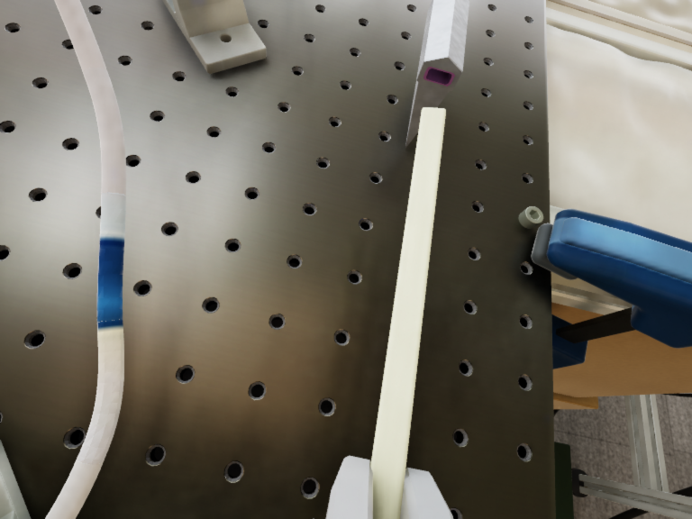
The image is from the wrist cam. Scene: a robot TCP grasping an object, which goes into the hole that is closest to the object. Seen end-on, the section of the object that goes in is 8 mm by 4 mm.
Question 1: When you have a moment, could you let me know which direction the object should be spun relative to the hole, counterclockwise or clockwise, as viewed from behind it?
Clockwise
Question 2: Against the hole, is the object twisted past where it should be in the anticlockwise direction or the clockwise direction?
anticlockwise
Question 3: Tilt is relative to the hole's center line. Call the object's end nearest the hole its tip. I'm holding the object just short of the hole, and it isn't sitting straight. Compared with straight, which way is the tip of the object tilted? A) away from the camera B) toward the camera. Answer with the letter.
B
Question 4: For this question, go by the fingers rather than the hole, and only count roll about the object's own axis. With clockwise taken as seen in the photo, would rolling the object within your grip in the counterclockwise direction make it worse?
Yes
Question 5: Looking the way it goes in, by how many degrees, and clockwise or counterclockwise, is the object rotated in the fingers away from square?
It's rotated 8° counterclockwise away from square.
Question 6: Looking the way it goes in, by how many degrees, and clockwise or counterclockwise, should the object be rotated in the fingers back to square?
It should be rotated 8° clockwise back to square.
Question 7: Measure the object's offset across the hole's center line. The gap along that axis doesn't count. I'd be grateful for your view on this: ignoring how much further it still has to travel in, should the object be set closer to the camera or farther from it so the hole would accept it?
farther
